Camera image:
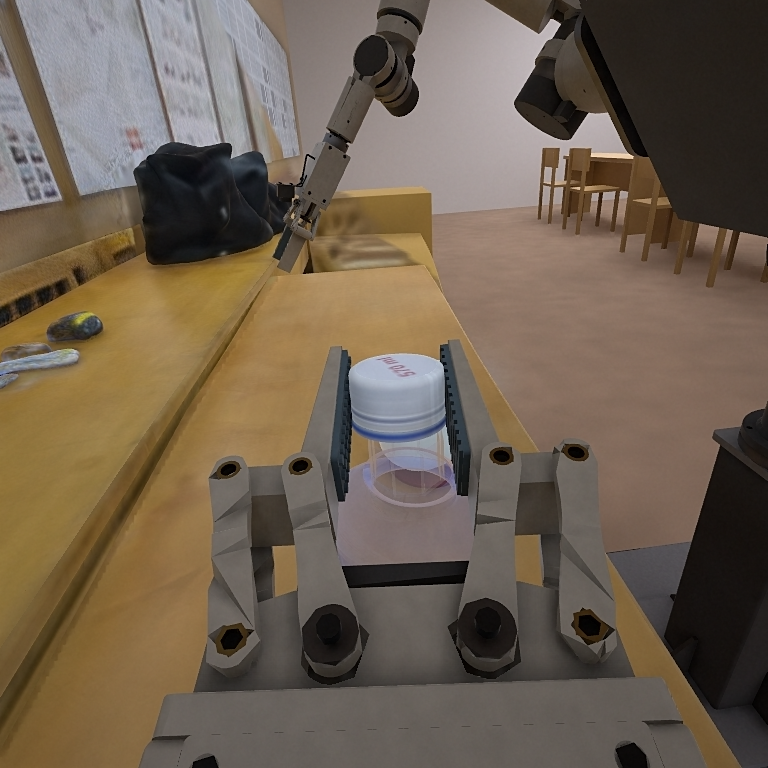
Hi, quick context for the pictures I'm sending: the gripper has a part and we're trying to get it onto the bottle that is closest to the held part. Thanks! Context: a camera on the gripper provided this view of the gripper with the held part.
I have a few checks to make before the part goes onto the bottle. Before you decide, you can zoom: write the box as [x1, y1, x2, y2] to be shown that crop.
[300, 320, 470, 490]
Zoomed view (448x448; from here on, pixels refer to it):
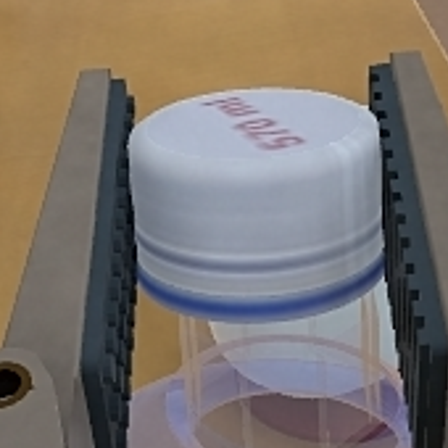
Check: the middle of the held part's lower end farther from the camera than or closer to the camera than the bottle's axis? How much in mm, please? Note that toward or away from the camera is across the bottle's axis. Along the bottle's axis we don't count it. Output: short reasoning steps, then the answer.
Lower end at (261, 267), bottle at (276, 300)
Gap along the axis ≈ 3.7 mm
Pushed straight on, it lands at (263, 290)
Its miss has a component of 11.4 px farther from the camera
Scale that way ≈ 3.98 px/mm
Offset = 11.4 / 3.98 = 2.9 mm
=> farther, 2.9 mm
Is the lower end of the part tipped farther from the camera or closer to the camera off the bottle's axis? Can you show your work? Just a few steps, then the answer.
Lower end at (261, 267)
20 mm back along its center line: (253, 128)
If it were straight, that would be at (252, 134)
The difference has a component of 7.5 px farther from the camera
At about 3.28 px/mm, that's 7.5 / 3.28 = 2.3 mm
Its rear end leans asin(2.3 / 20) = 7° that way, so its lower end points closer to the camera
=> closer
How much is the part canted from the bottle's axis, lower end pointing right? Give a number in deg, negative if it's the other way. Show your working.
Lower end at (261, 267)
20 mm back along its center line: (253, 128)
If it were straight, that would be at (252, 134)
The difference has a component of 0.7 px right
At about 7.7 px/mm, that's 0.7 / 7.7 = 0.1 mm
Its rear end leans asin(0.1 / 20) = 0° that way
=> 0
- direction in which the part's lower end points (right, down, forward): [0.07, 0.94, 0.35]
